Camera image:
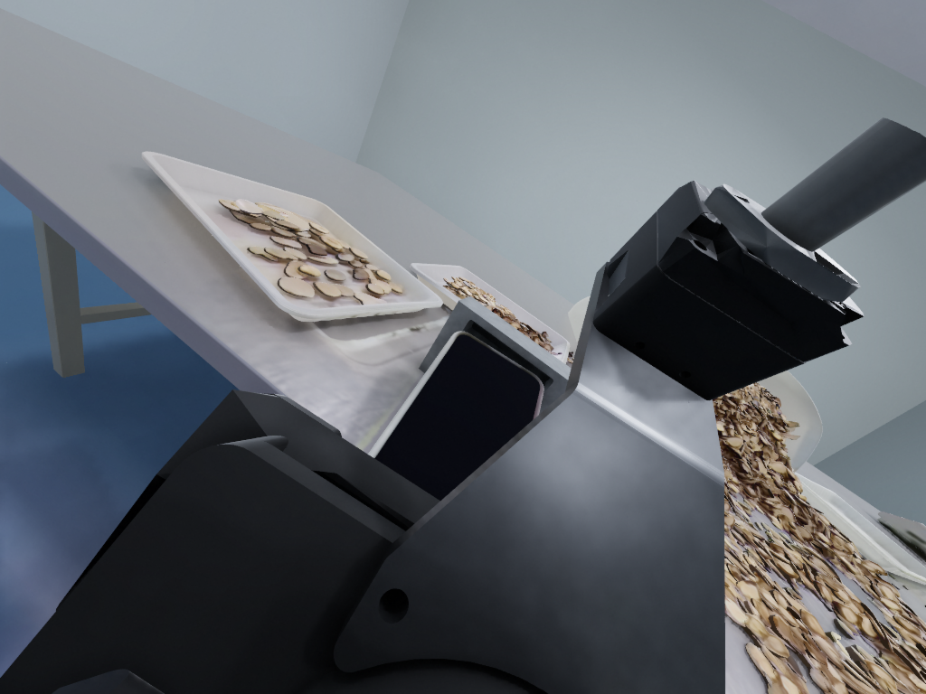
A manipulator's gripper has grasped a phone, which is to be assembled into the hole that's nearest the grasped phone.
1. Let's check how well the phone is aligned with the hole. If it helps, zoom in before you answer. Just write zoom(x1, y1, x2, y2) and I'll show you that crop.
zoom(400, 280, 710, 590)
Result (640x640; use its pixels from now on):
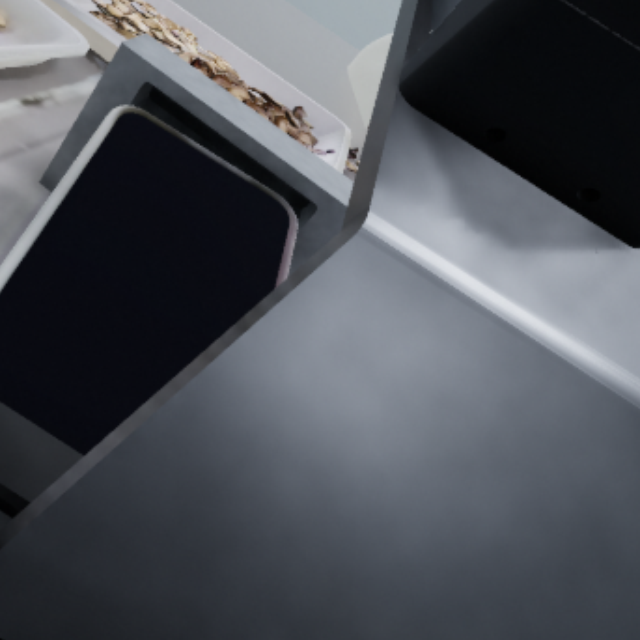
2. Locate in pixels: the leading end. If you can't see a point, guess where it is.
(206, 159)
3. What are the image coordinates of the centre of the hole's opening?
(220, 155)
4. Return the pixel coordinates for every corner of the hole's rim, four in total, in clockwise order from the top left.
(145, 79), (319, 207), (296, 234), (127, 108)
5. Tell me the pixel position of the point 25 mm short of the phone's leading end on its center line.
(187, 202)
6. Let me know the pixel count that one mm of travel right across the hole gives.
2.5
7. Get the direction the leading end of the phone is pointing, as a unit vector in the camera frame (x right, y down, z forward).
[0.35, -0.57, 0.74]
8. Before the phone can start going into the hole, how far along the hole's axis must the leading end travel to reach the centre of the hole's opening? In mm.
11 mm
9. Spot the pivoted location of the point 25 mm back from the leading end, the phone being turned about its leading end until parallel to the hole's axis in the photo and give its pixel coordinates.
(188, 181)
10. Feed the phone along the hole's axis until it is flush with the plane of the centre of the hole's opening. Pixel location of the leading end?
(213, 151)
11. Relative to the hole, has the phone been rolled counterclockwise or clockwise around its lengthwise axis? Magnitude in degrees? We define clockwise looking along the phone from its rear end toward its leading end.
Clockwise, 1 degree
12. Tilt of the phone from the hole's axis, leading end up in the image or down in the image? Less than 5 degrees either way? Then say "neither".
Up
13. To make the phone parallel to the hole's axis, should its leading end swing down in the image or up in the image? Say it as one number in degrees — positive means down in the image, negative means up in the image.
+19
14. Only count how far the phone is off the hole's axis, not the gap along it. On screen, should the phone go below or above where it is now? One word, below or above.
below
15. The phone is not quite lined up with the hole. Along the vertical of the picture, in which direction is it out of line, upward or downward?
Upward
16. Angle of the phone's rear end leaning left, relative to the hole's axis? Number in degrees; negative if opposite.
+1
